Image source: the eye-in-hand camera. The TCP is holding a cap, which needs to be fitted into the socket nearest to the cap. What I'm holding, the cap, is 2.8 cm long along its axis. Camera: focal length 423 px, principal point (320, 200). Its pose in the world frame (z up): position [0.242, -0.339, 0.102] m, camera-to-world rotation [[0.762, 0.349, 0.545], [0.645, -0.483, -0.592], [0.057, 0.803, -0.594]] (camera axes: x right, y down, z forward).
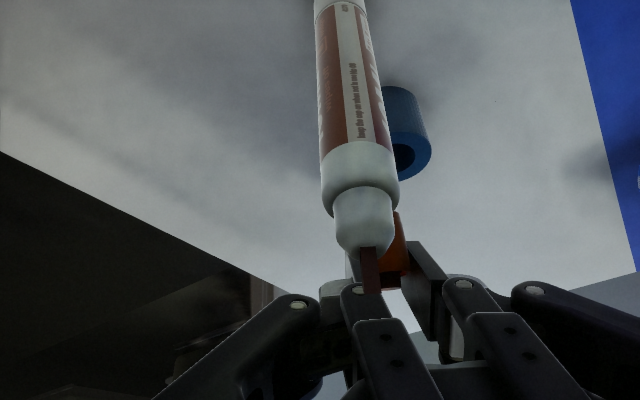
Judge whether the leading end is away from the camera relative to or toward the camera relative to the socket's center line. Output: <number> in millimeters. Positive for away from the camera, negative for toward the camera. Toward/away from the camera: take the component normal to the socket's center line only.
1.4

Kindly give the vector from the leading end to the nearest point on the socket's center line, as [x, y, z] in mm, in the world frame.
[4.2, 8.2, 0.0]

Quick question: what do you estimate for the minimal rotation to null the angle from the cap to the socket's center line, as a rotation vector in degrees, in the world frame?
[-13, -12, 0]

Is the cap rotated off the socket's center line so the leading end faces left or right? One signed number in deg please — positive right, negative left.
3

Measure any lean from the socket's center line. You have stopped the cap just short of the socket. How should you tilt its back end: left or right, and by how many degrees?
Right, 3°

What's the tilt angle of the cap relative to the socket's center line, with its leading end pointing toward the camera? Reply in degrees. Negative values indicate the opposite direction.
17

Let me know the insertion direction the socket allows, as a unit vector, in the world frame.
[0.00, 0.00, -1.00]

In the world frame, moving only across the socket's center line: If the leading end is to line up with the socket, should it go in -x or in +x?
+x

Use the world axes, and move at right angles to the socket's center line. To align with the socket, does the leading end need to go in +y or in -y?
+y

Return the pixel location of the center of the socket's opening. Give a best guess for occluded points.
(392, 159)

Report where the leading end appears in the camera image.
(380, 216)

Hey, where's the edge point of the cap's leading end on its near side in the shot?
(378, 210)

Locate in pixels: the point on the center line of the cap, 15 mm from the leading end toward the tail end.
(384, 253)

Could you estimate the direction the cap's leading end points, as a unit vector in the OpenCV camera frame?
[-0.07, -0.94, 0.32]

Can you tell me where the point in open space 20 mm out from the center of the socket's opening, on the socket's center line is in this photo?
(400, 197)

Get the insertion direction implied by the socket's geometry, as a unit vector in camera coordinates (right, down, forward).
[-0.06, -0.80, 0.59]

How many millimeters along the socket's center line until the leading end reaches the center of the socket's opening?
26.1 mm

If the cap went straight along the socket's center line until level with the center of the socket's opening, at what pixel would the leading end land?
(371, 165)

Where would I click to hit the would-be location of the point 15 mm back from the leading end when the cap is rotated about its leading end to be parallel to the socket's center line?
(386, 249)

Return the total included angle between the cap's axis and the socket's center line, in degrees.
18
